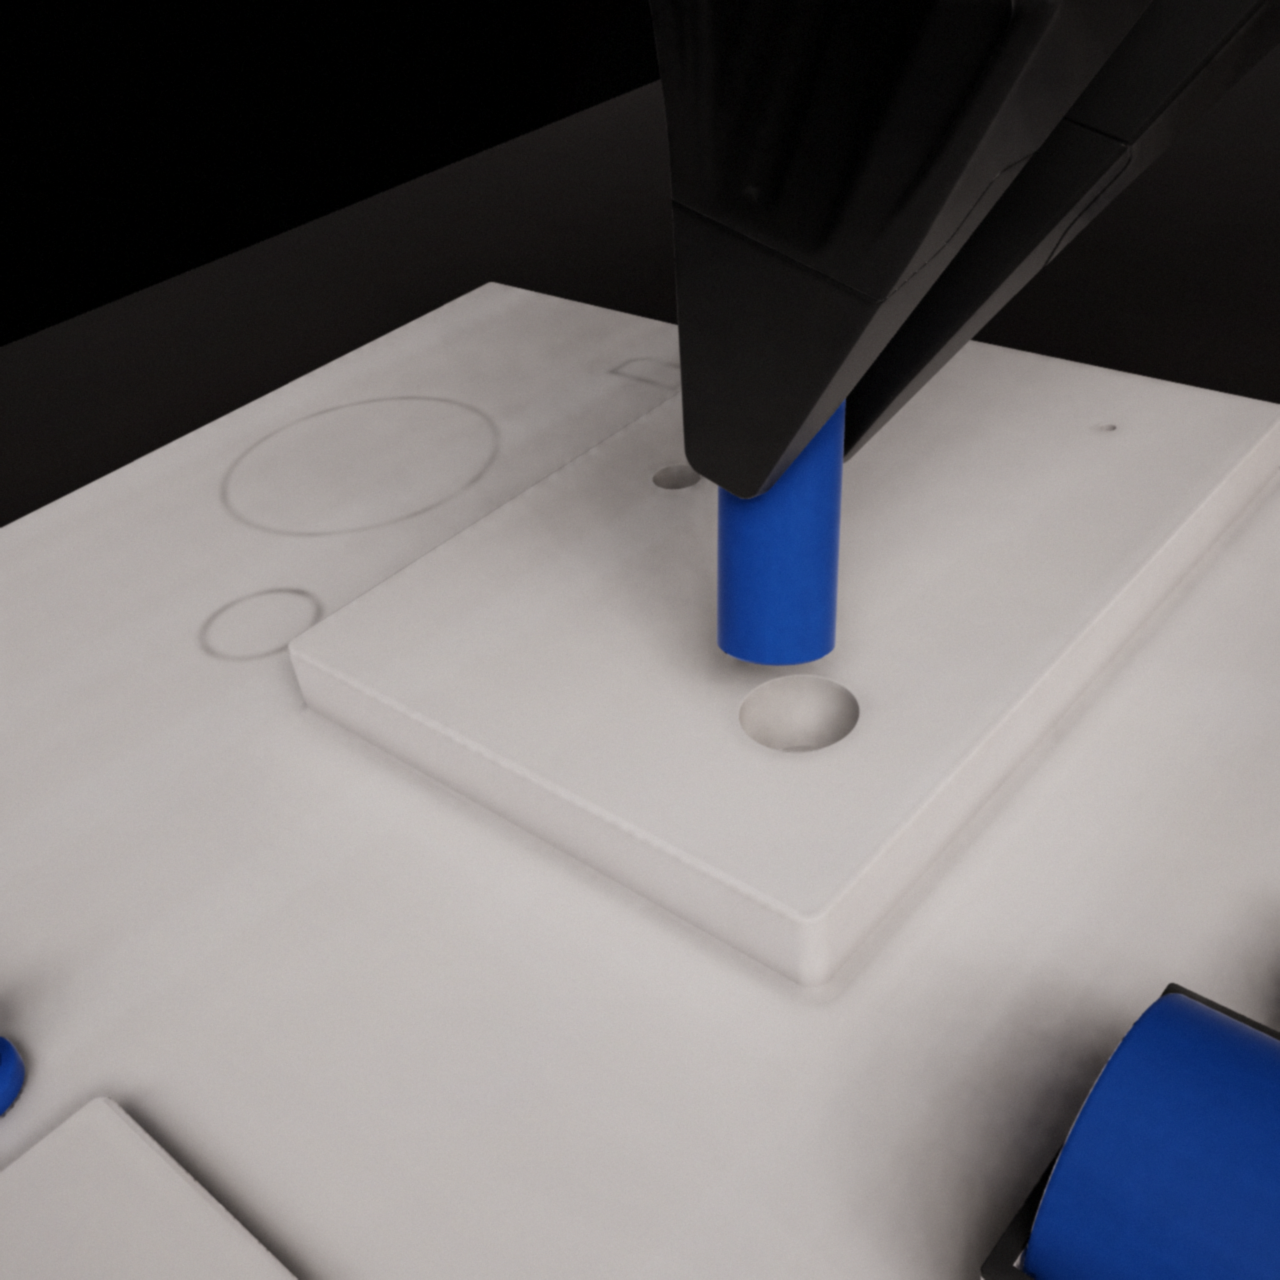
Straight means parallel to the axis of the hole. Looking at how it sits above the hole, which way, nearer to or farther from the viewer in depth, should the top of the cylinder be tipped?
Toward the viewer
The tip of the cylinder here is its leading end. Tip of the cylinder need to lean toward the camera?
No
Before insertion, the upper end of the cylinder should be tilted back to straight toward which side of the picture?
Left
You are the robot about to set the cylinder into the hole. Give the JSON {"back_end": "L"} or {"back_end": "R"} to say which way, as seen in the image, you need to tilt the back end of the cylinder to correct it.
{"back_end": "L"}
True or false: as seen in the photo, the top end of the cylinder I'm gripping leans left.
False
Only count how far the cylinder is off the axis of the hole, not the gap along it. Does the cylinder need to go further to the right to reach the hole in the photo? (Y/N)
Y
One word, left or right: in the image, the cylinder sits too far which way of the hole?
left
